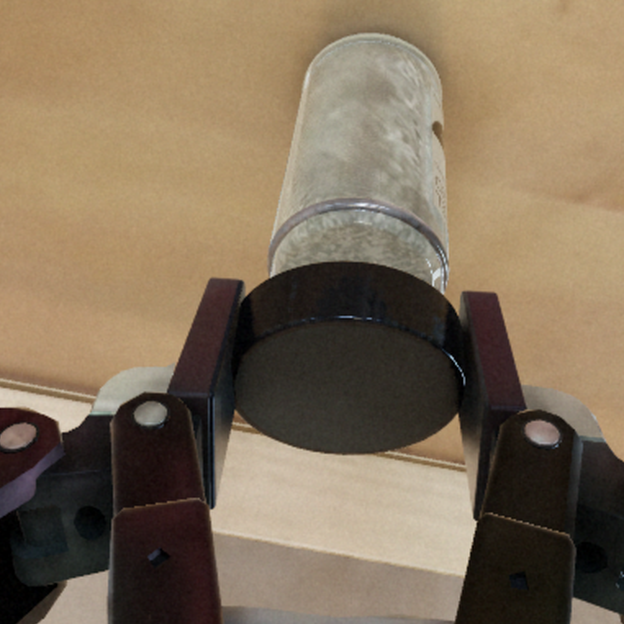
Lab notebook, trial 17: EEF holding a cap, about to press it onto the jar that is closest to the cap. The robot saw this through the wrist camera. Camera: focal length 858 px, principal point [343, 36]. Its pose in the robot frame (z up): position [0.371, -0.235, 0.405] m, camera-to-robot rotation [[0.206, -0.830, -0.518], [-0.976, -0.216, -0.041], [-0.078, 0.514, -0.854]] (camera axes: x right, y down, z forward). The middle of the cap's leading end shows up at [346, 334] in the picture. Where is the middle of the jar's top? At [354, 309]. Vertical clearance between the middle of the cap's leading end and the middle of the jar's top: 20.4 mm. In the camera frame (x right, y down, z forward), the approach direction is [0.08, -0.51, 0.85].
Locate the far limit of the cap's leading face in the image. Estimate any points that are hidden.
[340, 399]
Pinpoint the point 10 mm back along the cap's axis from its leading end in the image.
[345, 381]
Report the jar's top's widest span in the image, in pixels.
179 px
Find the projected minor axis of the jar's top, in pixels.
123 px
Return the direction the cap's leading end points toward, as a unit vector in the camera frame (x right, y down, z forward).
[0.03, -0.59, 0.81]
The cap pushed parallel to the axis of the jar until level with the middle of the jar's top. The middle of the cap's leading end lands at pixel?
[354, 258]
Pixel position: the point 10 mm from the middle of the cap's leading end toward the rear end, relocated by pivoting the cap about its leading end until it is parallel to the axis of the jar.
[342, 378]
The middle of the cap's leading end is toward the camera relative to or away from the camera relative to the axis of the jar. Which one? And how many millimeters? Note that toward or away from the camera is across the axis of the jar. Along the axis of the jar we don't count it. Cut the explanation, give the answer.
Toward, 16 mm
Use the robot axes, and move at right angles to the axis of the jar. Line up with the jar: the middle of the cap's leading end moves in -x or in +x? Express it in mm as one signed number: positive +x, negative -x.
-16
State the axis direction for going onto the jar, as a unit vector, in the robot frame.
[0.00, 0.00, -1.00]
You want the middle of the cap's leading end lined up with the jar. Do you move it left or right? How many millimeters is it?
Right, 1 mm
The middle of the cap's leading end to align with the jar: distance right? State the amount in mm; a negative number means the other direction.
1
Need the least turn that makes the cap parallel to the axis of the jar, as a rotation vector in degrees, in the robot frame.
[-4, 4, 0]
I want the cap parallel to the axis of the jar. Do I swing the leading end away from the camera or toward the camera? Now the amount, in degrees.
Away, 5°
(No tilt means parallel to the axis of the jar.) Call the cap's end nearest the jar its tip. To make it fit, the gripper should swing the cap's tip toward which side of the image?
Right
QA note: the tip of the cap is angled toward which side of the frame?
Left
